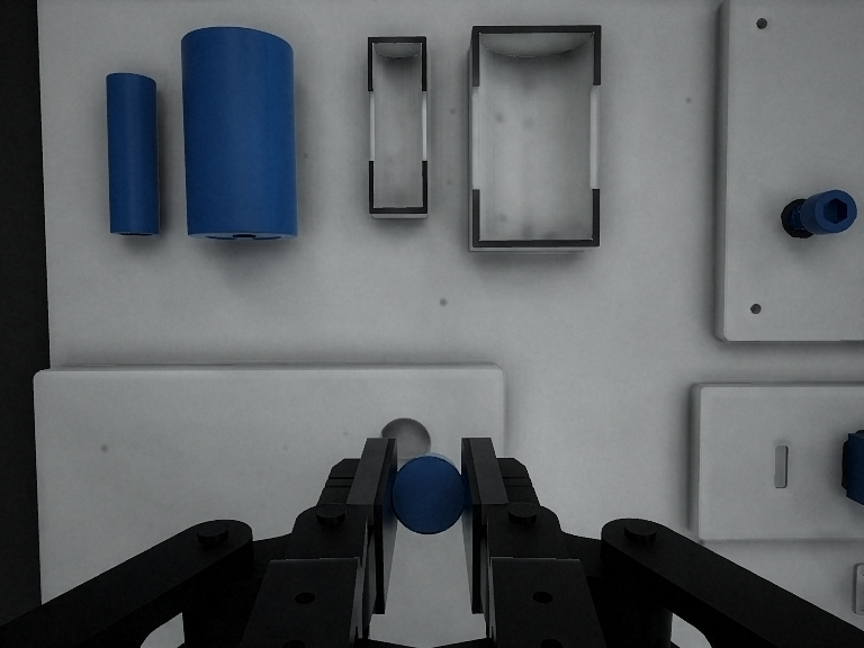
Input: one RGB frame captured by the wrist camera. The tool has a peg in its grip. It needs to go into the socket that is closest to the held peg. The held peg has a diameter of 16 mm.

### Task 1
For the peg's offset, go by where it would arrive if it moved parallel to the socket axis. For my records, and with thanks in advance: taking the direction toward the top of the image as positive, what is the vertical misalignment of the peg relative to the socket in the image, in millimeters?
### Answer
-5 mm
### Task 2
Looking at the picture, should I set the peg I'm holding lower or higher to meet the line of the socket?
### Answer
higher
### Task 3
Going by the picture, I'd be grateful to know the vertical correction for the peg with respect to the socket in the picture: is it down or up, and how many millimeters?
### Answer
Up, 5 mm
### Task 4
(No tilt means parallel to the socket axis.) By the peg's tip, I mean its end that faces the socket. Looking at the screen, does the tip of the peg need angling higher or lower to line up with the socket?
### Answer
Higher
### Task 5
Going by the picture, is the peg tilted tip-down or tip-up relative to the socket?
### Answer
tip-down
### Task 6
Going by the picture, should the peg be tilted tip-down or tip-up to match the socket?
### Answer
tip-up
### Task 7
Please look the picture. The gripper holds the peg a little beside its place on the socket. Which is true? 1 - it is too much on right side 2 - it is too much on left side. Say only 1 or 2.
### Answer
1
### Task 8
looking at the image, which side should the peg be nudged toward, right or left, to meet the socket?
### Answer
left
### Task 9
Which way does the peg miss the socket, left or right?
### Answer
right
